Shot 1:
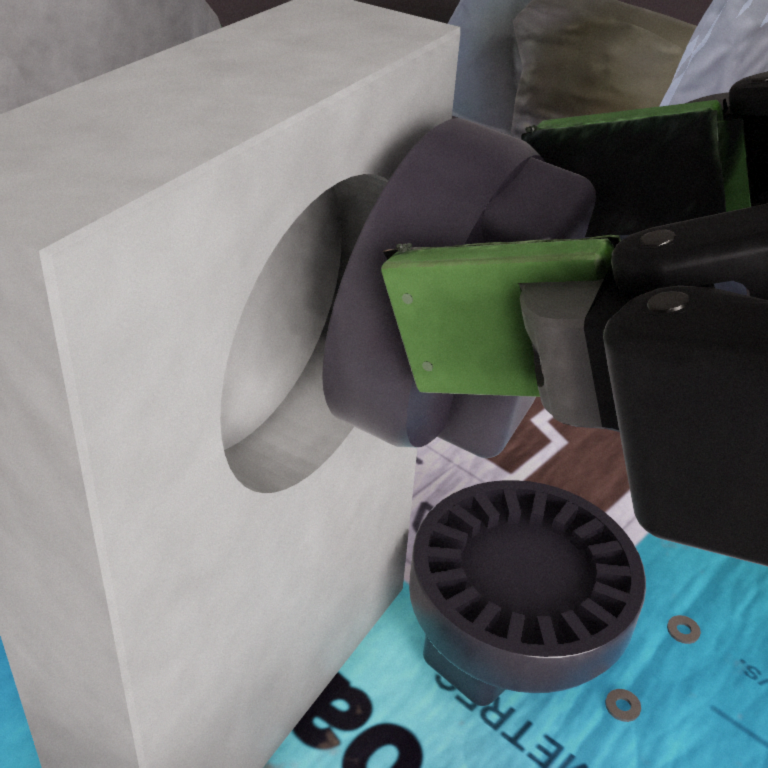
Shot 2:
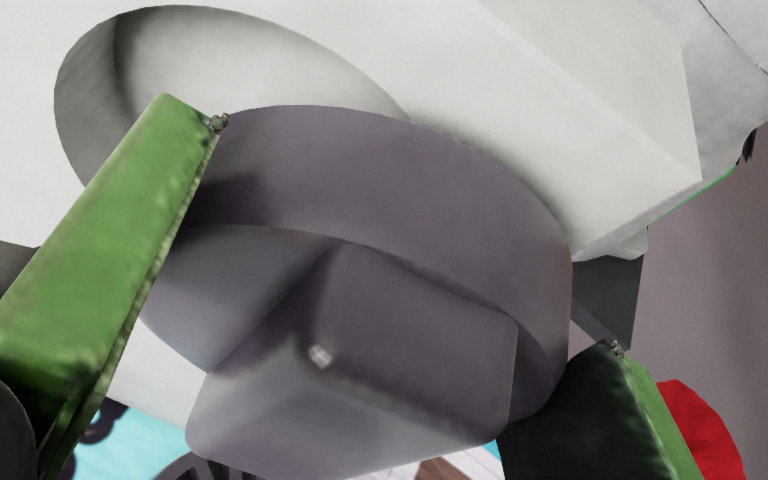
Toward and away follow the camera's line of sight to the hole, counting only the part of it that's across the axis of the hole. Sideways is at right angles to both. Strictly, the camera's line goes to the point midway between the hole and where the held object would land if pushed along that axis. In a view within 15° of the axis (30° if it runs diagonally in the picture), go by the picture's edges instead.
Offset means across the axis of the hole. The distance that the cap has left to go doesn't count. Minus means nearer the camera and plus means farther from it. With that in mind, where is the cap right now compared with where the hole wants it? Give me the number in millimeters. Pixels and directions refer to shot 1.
+10 mm

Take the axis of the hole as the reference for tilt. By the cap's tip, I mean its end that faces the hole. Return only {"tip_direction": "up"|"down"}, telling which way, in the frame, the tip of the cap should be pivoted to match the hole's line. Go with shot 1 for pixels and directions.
{"tip_direction": "down"}

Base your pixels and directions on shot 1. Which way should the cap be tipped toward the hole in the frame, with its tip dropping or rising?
dropping

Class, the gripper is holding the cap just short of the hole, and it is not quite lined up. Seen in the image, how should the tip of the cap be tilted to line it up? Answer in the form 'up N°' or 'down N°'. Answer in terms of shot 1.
down 2.1°

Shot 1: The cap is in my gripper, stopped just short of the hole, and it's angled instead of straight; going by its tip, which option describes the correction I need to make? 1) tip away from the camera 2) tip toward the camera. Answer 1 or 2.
1

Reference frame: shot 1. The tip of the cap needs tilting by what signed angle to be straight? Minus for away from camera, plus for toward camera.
-5.9°

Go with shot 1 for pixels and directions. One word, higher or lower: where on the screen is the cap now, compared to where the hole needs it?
higher

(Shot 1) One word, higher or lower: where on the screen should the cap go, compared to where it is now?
lower
